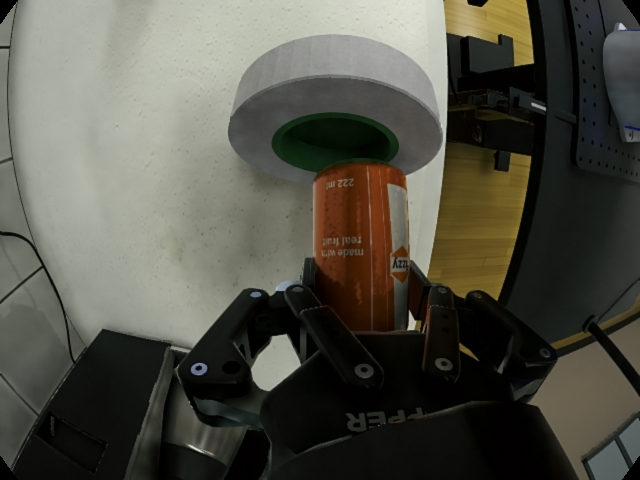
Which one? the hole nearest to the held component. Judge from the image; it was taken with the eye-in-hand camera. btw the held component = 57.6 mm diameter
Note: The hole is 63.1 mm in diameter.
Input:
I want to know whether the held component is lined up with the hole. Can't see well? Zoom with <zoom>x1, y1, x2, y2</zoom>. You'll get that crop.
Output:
<zoom>180, 60, 480, 360</zoom>
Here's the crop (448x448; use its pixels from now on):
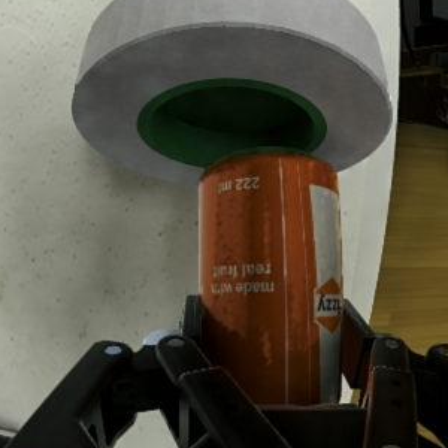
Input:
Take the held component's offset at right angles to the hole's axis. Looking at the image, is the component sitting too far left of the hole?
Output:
No
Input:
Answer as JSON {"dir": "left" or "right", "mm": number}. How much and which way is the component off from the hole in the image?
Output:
{"dir": "right", "mm": 15}
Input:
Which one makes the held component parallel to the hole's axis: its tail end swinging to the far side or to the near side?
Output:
near side
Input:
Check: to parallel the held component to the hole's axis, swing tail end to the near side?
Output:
yes
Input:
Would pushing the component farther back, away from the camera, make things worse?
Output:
Yes
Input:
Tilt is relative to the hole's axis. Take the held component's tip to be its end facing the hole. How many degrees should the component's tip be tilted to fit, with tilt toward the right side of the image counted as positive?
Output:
2°
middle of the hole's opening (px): (231, 133)
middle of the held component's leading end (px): (268, 167)
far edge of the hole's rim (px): (234, 166)
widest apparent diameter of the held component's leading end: 115 px
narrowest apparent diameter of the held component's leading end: 39 px
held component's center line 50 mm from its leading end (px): (270, 286)
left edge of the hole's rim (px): (150, 135)
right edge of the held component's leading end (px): (324, 167)
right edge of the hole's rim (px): (314, 135)
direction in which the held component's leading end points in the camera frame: [0.01, -1.00, 0.09]
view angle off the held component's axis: 70 degrees
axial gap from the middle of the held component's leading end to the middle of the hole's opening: 5 mm
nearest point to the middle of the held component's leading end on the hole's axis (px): (231, 145)
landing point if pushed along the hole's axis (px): (268, 156)
